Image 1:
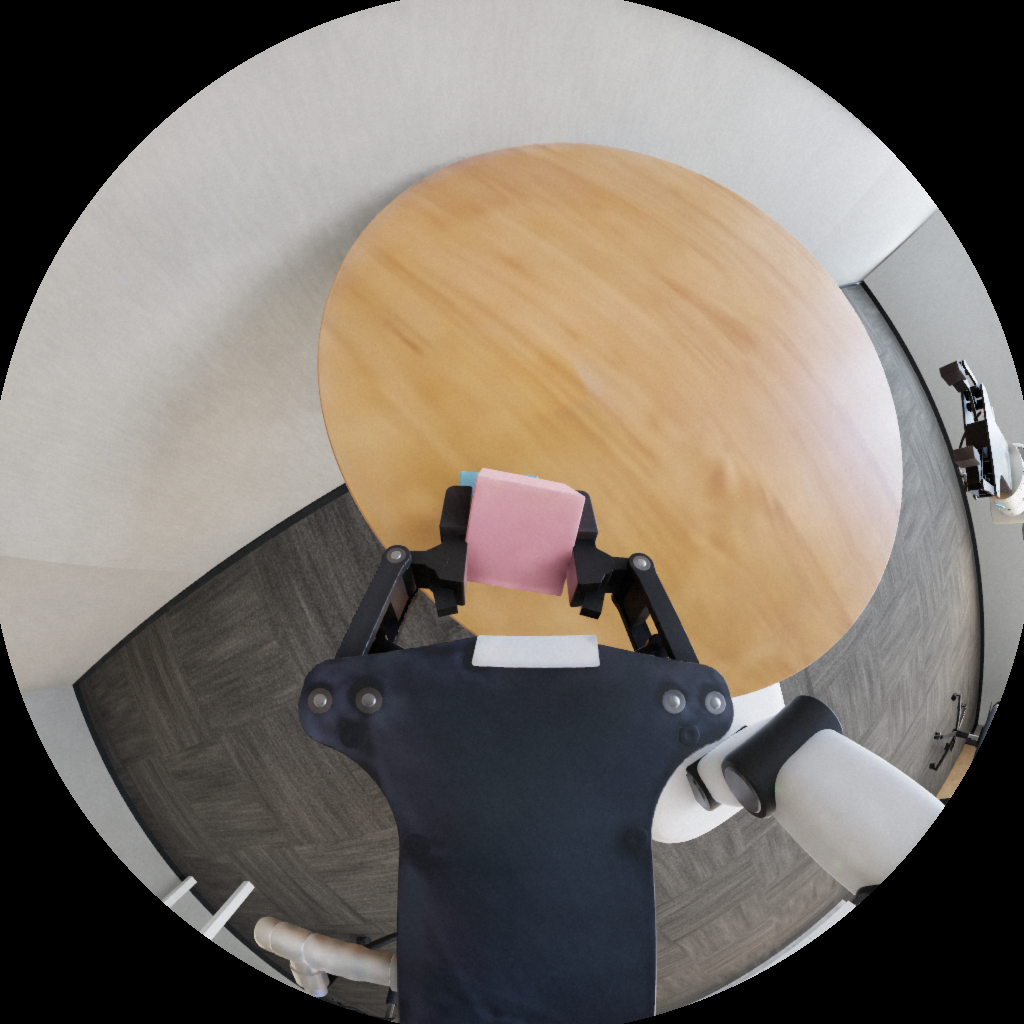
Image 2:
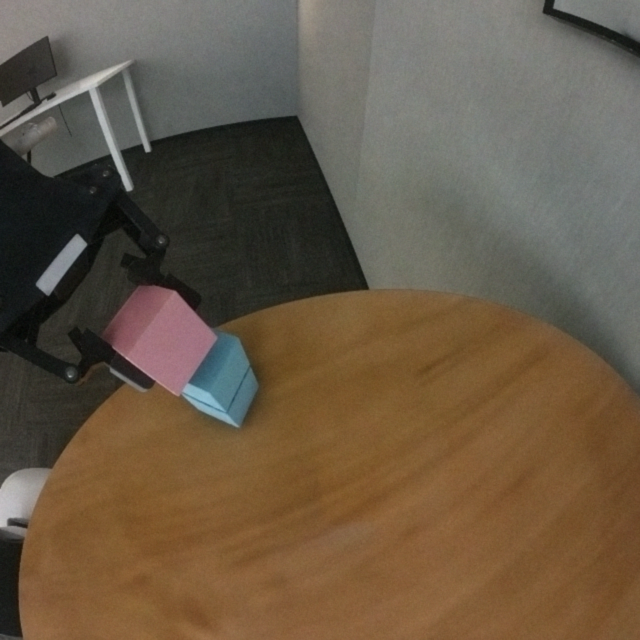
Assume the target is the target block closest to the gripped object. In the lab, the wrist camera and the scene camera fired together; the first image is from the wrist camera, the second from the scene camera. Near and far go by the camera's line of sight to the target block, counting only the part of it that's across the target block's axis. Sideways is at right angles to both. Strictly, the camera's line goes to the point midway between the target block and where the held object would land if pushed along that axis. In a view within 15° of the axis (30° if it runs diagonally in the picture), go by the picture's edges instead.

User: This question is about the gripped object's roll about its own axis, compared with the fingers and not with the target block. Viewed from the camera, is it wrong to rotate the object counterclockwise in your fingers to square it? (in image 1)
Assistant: No
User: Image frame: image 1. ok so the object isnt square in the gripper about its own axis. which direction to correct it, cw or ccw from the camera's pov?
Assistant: ccw
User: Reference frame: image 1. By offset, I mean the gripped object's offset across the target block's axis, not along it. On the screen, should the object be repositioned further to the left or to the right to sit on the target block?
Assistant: It should be repositioned further to the left.
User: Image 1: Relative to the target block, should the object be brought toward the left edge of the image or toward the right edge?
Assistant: It should be brought toward the left edge.
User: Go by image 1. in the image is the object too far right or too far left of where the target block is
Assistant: too far right
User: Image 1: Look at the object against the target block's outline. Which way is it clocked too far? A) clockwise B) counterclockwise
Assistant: A
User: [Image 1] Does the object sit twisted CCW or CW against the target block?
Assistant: It sits twisted 7° CW.
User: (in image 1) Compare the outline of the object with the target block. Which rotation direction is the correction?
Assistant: Counterclockwise
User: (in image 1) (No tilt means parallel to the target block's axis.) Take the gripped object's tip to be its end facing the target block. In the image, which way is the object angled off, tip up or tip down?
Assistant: Tip up
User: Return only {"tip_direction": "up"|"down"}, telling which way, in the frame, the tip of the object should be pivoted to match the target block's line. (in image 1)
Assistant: {"tip_direction": "down"}
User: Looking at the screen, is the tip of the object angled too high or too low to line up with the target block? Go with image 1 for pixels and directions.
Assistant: Too high
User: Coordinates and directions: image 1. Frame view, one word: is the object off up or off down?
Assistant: down
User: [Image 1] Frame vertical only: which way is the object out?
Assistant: Toward the bottom
